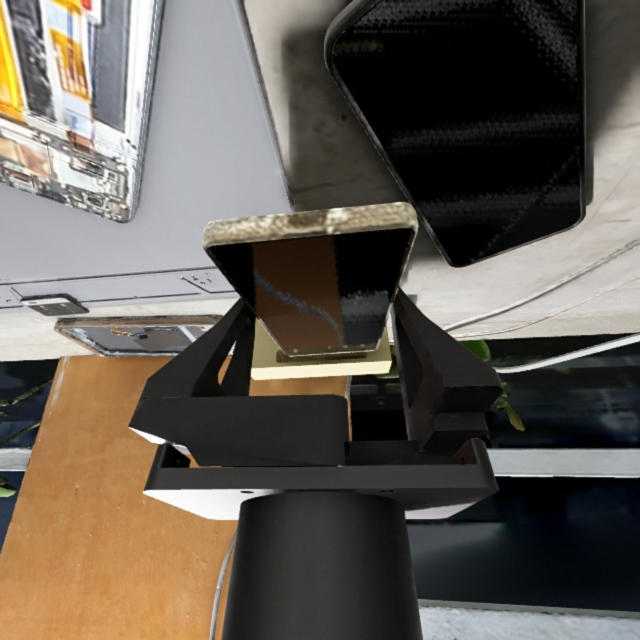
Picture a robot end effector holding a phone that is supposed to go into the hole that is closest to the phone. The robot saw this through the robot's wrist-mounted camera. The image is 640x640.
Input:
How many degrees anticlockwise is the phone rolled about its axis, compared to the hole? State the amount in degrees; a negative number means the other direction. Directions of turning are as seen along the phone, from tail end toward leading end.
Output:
1
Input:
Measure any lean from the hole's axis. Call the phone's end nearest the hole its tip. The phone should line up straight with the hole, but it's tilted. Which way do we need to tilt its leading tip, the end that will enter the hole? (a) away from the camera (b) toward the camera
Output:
b
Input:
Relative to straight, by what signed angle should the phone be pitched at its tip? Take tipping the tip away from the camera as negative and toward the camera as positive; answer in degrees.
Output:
+8°
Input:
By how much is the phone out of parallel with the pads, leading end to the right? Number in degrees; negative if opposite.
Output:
2
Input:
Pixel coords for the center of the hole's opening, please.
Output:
(321, 353)
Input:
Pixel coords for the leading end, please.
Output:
(331, 348)
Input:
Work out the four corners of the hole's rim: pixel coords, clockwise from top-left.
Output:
(276, 349), (366, 344), (367, 358), (276, 363)
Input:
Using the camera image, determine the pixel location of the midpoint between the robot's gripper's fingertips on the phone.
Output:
(321, 296)
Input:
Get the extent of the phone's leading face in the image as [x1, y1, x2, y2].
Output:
[288, 339, 375, 357]
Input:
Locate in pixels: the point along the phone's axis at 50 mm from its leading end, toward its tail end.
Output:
(327, 329)
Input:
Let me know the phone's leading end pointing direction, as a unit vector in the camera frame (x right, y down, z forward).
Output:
[0.08, 0.34, 0.94]
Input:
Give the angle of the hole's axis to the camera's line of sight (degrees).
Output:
23 deg
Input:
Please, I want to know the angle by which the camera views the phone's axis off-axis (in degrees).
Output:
15 deg
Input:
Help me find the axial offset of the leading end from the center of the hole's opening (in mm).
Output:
8.1 mm
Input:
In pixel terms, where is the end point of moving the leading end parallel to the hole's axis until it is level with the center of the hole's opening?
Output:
(331, 351)
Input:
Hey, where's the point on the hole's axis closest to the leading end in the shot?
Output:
(320, 350)
